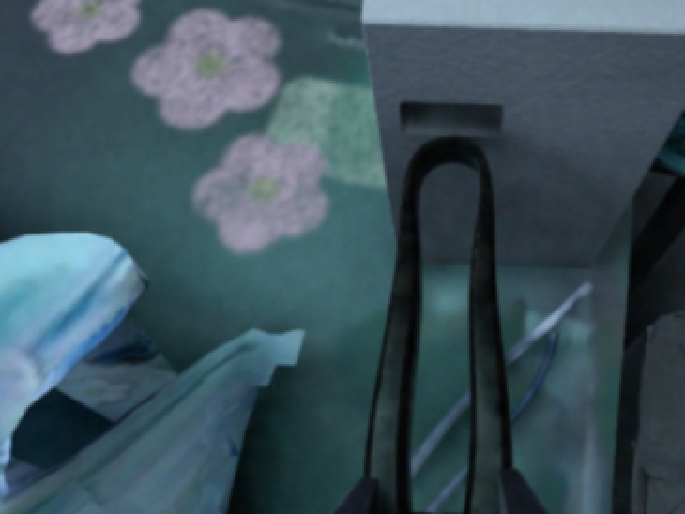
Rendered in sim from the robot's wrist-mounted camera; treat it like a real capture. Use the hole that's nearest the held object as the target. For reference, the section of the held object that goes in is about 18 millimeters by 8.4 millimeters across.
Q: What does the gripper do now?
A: Twist the held object 7 deg clockwise, as seen from its back end. Then guide it straight in.

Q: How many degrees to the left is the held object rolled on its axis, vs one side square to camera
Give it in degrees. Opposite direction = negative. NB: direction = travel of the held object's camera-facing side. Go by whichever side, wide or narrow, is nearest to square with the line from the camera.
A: 7

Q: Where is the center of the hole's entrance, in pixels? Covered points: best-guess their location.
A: (451, 120)

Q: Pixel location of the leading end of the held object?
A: (450, 145)

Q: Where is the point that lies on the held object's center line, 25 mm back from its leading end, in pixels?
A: (446, 259)

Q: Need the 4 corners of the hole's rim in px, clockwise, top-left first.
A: (398, 101), (504, 104), (499, 137), (401, 133)

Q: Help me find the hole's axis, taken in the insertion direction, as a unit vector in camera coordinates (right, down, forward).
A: [0.03, -0.91, 0.41]

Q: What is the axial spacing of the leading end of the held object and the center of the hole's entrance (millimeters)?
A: 6.5 mm

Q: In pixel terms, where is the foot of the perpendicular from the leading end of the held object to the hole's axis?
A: (450, 146)

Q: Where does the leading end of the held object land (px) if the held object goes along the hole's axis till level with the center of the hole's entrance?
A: (451, 119)
